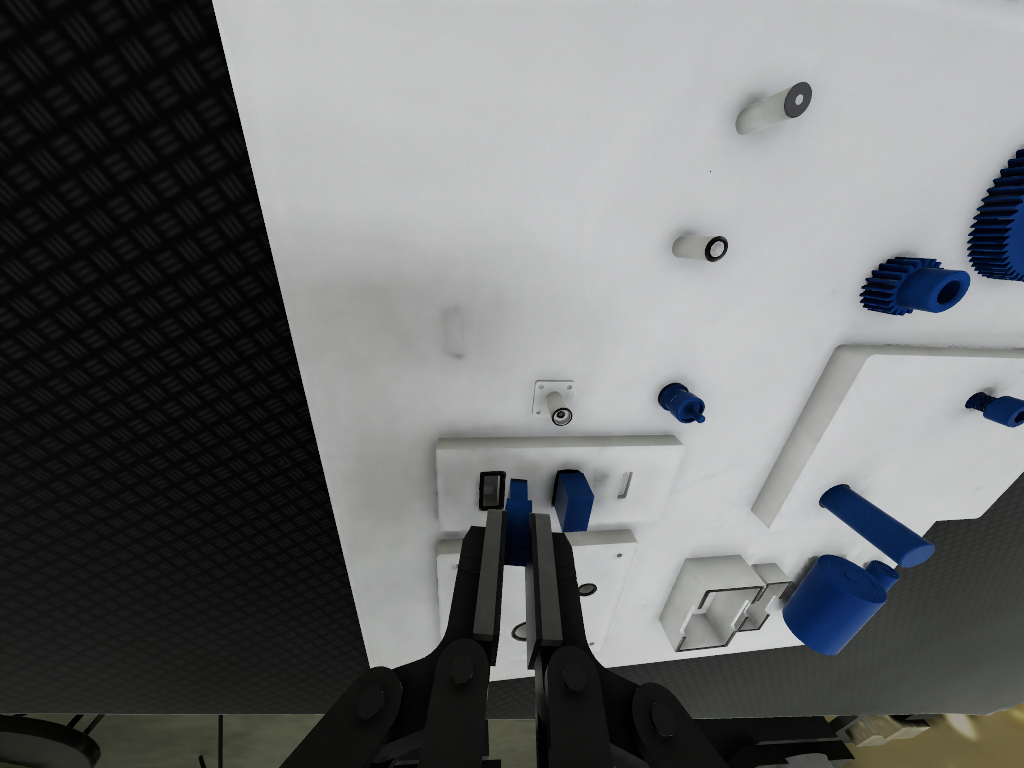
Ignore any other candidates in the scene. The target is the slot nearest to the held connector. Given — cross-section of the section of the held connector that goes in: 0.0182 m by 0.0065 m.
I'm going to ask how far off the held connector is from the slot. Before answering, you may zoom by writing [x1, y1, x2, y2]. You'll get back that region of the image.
[420, 390, 650, 620]
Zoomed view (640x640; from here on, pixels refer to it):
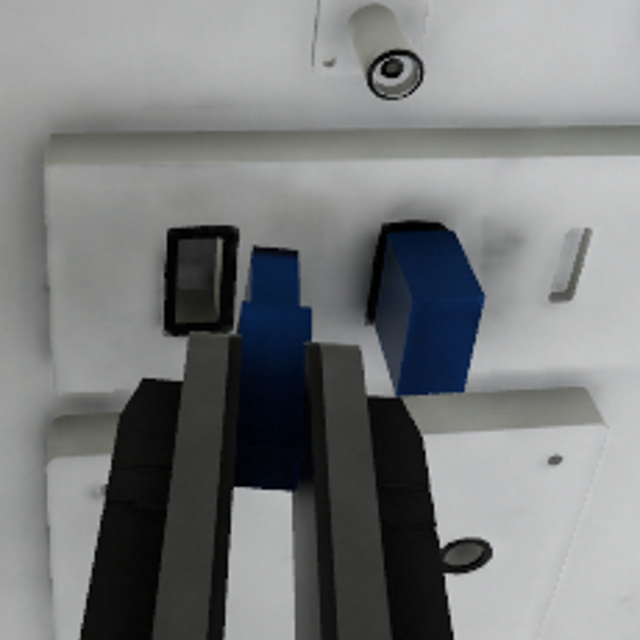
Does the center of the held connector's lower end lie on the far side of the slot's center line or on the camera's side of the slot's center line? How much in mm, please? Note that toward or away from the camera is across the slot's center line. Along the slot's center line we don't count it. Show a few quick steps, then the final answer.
Leading end at (268, 289), slot at (198, 283)
Gap along the axis ≈ 16.8 mm
Pushed straight in, it lands at (254, 213)
Its miss has a component of 61.8 px towards the camera
Scale that way ≈ 4.66 px/mm
Offset = 61.8 / 4.66 = 13.3 mm
So: 13.3 mm to the camera's side
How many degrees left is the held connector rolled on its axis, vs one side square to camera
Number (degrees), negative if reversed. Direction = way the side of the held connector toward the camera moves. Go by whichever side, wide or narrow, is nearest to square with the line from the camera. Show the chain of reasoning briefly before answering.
Across its leading end, its midline runs from (245, 287) to (290, 291)
Square to the camera, that would run from (245, 289) to (290, 290)
So it's rolled about 6° right
So: -6
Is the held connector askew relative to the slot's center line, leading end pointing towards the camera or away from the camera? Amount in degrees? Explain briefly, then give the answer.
If it were straight, the held connector would be seen about 45° from end-on
It's seen about 52° from end-on
Its rear end leans 52 - 45 = 7° away from the camera, so its leading end points towards the camera
So: 7° towards
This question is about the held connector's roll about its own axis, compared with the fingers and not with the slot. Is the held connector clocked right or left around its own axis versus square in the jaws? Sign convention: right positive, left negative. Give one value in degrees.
2
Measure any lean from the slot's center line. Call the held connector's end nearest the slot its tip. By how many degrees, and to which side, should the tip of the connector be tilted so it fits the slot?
9° to the left
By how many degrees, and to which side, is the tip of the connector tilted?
9° to the right
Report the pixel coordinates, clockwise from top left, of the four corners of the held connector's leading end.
(252, 245), (298, 249), (282, 330), (239, 326)
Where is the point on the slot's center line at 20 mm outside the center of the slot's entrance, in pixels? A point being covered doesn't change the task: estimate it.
(206, 383)
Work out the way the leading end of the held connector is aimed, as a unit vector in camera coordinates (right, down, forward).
[0.02, -0.55, 0.84]
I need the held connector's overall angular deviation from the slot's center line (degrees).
11
